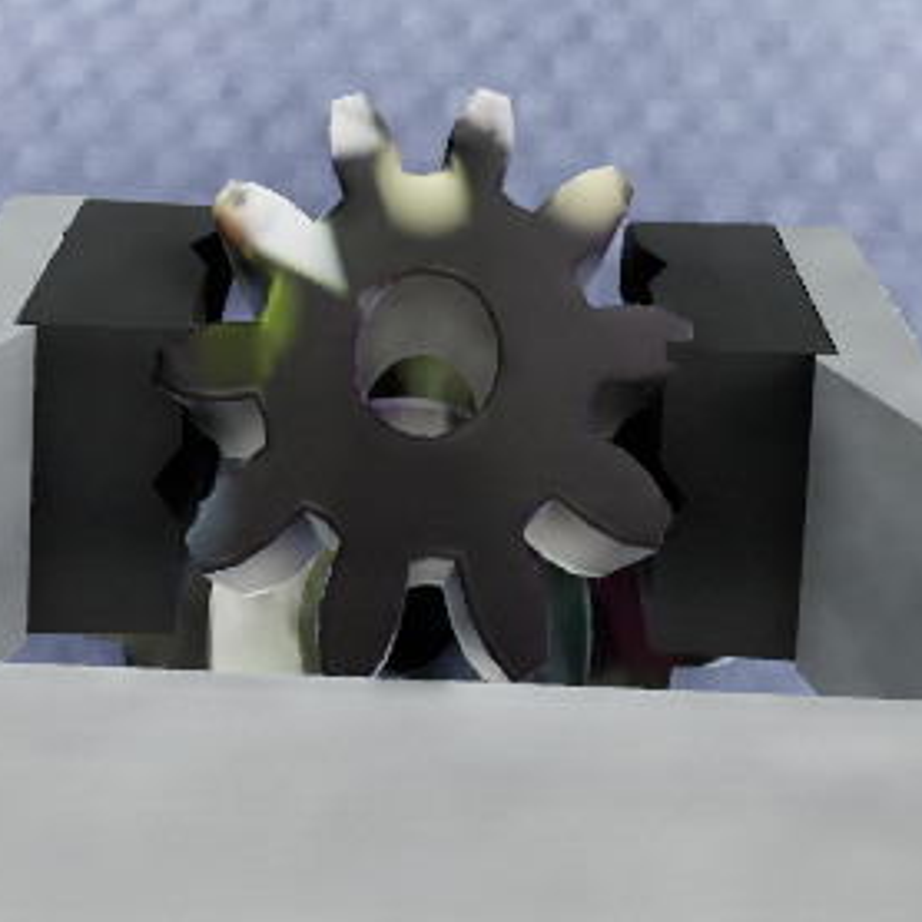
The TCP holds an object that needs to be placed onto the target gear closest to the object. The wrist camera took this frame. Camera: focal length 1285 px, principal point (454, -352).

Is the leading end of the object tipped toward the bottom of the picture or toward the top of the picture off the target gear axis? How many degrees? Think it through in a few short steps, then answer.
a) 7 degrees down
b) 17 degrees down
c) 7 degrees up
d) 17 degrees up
Leading end at (420, 419)
20 mm back along its center line: (424, 367)
If it were straight, that would be at (423, 414)
The difference has a component of 47.5 px toward the top of the picture
At about 20.04 px/mm, that's 47.5 / 20.04 = 2.4 mm
Its rear end leans asin(2.4 / 20) = 7° that way, so its leading end points toward the bottom of the picture
Answer: a
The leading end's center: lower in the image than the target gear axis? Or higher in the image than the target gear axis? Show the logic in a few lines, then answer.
Leading end at (420, 419), target gear at (400, 621)
Gap along the axis ≈ 8.3 mm
Pushed straight on, it lands at (419, 421)
Its miss has a component of 200.3 px toward the top of the picture
Scale that way ≈ 16.46 px/mm
Offset = 200.3 / 16.46 = 12.2 mm
Answer: Higher
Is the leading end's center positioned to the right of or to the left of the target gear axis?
Right
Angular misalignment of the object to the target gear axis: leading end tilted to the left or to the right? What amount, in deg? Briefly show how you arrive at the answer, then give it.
Leading end at (420, 419)
20 mm back along its center line: (424, 367)
If it were straight, that would be at (423, 414)
The difference has a component of 0.4 px to the right
At about 17.36 px/mm, that's 0.4 / 17.36 = 0.0 mm
Its rear end leans asin(0.0 / 20) = 0° that way
Answer: 0 degrees
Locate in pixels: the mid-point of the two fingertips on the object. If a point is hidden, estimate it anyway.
(426, 300)
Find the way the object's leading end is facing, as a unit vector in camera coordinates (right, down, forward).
[-0.03, 0.62, 0.78]
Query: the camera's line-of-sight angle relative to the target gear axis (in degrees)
5
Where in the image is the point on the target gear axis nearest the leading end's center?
(400, 636)
